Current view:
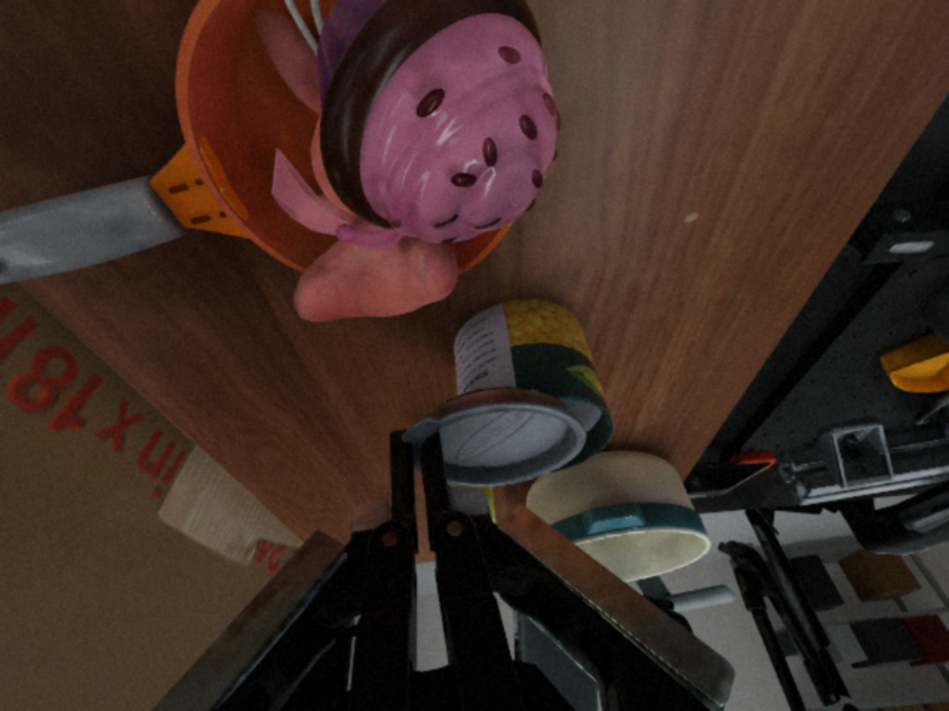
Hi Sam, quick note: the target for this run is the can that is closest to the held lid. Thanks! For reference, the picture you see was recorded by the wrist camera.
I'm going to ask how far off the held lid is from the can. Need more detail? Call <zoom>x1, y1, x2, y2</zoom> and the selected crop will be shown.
<zoom>280, 200, 670, 590</zoom>
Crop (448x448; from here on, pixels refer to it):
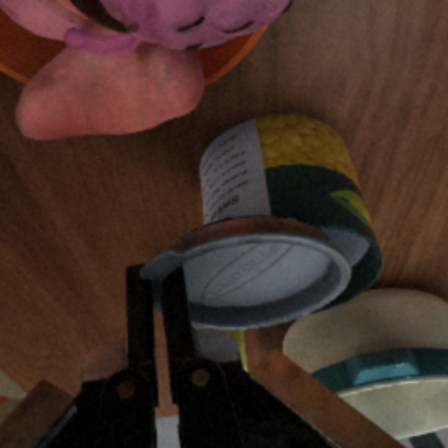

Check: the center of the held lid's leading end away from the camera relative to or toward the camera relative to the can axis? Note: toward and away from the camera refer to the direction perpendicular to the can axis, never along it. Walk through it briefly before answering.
Leading end at [246, 265], can at [294, 277]
Gap along the axis ≈ 3.1 mm
Pushed straight in, it lands at [245, 257]
Its miss has a component of 26.7 px toward the camera
Scale that way ≈ 1.46 px/mm
Offset = 26.7 / 1.46 = 18.3 mm
Answer: Toward

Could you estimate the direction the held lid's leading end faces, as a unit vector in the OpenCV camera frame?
[-0.08, -0.76, 0.64]
